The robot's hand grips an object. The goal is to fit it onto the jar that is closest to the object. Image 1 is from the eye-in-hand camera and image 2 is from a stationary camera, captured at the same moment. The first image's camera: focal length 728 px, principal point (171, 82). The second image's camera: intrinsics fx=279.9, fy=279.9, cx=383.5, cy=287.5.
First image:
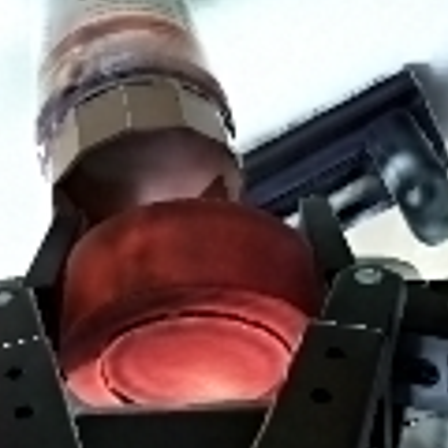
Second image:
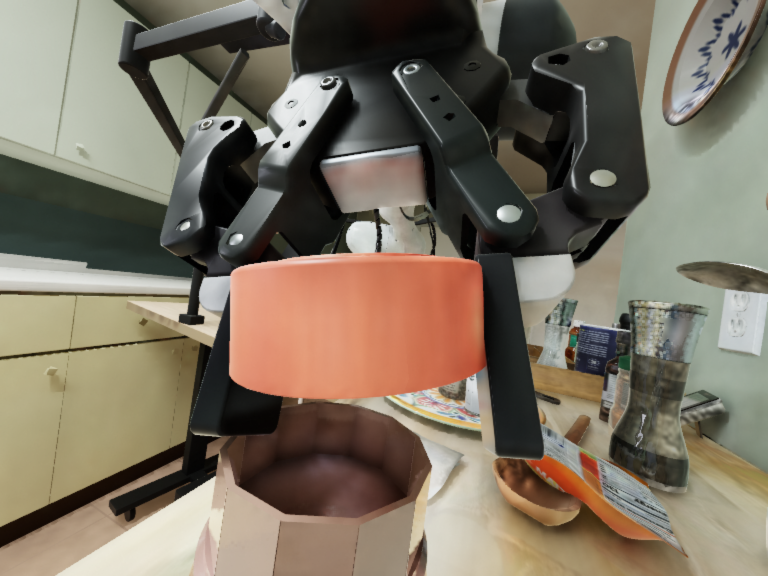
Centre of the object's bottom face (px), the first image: (191, 282)
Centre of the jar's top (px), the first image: (149, 202)
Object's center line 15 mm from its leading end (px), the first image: (193, 345)
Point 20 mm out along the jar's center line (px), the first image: (163, 267)
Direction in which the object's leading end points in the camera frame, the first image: [-0.01, -0.63, 0.78]
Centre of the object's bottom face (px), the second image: (363, 353)
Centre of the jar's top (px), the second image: (332, 442)
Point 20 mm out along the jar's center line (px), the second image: (343, 362)
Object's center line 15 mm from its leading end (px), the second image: (361, 289)
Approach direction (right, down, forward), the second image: [-0.14, 0.99, -0.01]
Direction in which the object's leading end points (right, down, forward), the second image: [0.04, 1.00, -0.01]
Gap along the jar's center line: 24 mm
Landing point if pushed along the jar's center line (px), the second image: (349, 453)
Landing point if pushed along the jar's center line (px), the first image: (172, 205)
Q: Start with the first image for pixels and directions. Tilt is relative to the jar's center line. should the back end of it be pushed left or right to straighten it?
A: right
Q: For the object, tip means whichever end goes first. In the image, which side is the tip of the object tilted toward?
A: Right
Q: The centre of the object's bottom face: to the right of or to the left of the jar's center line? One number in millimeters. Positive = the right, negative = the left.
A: 5
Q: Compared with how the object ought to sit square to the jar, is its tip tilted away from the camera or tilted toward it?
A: Toward it
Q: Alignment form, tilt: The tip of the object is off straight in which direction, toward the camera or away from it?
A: The tip is off straight by 2° toward the camera.
